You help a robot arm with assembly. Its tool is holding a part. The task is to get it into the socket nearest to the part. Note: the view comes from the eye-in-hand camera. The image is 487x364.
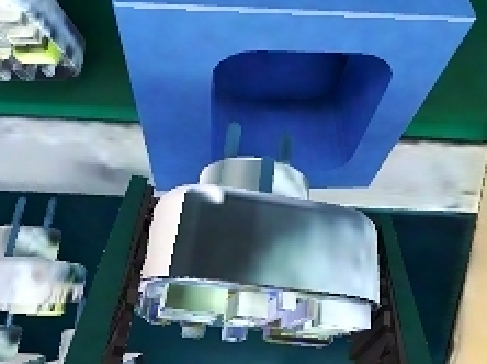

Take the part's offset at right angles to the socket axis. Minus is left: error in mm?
-11.2 mm
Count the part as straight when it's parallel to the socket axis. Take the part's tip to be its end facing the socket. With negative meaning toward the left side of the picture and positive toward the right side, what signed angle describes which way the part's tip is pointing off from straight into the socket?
+8°
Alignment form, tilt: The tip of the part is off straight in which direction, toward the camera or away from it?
The tip is off straight by 2° toward the camera.
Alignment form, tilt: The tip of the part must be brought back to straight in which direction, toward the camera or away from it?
The tip must be brought back 2° away from the camera.
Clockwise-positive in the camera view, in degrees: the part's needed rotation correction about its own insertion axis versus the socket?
-9°
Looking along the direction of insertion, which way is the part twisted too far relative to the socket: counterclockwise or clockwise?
clockwise
